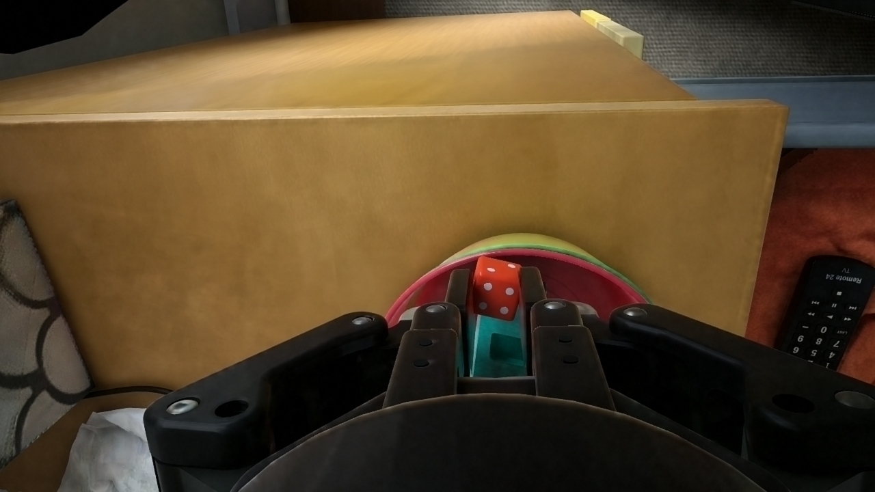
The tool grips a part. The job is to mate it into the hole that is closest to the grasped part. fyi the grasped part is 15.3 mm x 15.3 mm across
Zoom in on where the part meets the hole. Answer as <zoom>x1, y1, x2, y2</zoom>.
<zoom>370, 220, 570, 420</zoom>
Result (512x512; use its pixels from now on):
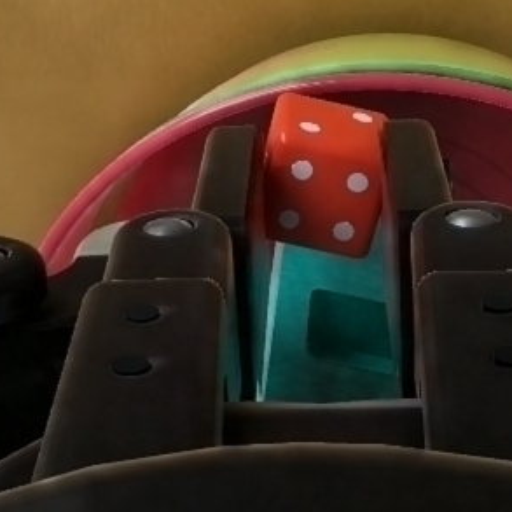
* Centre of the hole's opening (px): x=369, y=333
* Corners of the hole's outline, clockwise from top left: x=311, y=286, x=429, y=312, x=433, y=383, x=304, y=355
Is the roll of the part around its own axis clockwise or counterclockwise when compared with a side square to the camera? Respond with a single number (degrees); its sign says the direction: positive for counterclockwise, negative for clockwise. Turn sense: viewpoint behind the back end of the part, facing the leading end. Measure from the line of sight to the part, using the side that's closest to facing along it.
7
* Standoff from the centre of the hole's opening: 15.7 mm
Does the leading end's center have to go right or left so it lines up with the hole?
Right
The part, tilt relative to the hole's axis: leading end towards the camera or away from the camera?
Towards
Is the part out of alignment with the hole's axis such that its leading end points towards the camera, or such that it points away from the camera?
Towards
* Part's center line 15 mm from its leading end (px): x=336, y=124
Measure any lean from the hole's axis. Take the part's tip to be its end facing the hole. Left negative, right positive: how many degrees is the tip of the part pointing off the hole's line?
-2°
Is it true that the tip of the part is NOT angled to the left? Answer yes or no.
no
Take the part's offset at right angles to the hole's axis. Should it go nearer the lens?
No
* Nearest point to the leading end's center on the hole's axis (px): x=395, y=236
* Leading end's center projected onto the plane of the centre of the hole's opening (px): x=285, y=323
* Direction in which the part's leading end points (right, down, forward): [-0.20, 0.91, 0.37]
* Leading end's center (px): x=308, y=225
